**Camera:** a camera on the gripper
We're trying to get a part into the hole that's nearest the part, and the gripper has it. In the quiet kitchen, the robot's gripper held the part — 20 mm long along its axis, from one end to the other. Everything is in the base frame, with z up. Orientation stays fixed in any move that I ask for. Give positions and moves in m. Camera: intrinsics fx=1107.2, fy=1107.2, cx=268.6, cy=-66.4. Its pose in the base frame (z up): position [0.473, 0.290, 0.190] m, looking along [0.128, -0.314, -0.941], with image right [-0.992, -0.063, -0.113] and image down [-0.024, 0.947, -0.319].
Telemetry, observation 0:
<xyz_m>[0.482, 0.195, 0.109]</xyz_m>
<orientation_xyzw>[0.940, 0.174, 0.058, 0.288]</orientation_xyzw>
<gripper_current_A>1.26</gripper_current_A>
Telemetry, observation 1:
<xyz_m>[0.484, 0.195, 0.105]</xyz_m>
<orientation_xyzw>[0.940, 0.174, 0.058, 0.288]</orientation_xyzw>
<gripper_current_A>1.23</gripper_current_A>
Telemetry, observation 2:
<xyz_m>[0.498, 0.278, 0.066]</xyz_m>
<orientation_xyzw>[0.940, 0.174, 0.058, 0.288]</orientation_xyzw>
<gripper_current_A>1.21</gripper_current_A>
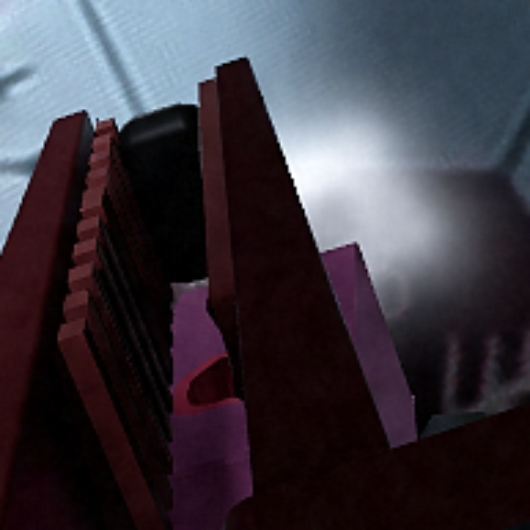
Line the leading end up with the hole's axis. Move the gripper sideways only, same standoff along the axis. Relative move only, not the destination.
[0.001, -0.001, -0.004]
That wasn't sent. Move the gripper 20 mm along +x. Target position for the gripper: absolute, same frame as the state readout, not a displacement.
[0.518, 0.278, 0.066]
